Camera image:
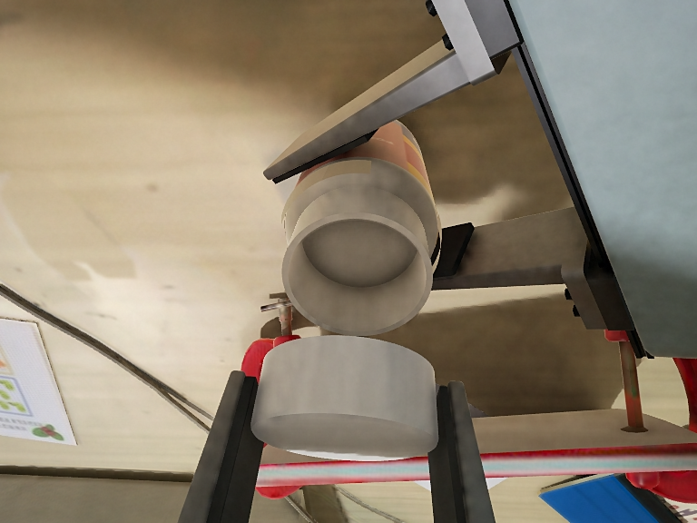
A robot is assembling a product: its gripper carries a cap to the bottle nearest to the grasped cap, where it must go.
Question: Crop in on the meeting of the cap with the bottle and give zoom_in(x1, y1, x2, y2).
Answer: zoom_in(210, 163, 570, 523)
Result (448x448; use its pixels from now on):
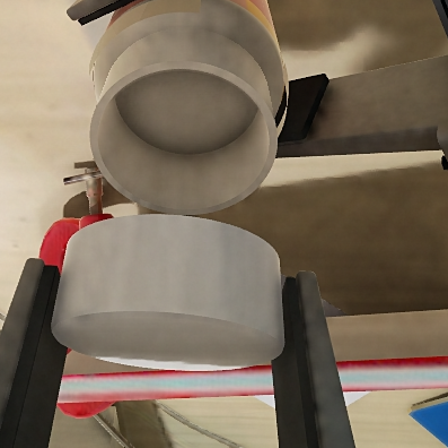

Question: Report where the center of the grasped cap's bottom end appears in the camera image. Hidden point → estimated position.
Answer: (172, 262)

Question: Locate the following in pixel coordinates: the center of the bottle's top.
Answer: (182, 146)

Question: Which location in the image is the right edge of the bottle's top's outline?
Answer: (277, 153)

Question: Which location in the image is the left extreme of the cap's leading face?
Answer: (67, 254)

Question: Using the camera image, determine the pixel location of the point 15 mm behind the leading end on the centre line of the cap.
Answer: (167, 325)

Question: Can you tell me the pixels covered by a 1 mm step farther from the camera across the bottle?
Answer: 3.3

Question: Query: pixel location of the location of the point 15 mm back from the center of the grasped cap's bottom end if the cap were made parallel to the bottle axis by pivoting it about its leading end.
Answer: (168, 314)

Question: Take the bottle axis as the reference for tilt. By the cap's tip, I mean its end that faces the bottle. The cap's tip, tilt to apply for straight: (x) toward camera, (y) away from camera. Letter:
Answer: y

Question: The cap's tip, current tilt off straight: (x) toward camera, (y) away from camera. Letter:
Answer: x

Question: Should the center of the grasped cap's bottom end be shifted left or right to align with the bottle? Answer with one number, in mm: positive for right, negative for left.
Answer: 0.5

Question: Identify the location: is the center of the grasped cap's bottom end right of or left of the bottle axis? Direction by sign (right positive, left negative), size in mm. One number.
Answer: -0.5

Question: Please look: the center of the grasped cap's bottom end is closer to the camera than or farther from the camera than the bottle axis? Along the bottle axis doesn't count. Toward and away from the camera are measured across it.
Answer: farther

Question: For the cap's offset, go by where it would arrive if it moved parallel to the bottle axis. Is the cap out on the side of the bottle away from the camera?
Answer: Yes
